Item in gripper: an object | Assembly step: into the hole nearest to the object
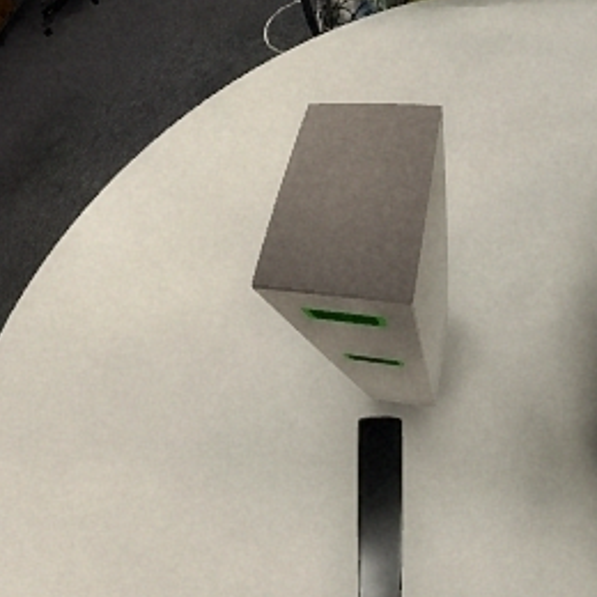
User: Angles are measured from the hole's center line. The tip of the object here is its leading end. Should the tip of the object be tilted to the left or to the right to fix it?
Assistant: The tip should be tilted to the right.

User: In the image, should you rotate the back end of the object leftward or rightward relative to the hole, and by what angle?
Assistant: Leftward, 10°

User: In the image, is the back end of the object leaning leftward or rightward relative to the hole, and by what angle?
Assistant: Rightward, 10°

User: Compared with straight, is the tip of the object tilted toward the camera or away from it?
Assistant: The tip is tilted 11° toward the camera.

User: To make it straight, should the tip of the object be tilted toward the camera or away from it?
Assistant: The tip should be tilted 11° away from the camera.

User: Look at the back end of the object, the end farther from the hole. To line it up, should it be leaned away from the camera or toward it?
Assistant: Toward it

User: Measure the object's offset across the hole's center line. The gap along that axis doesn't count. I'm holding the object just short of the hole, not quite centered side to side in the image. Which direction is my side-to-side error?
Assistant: Rightward.

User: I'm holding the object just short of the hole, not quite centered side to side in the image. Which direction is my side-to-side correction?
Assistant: Leftward.
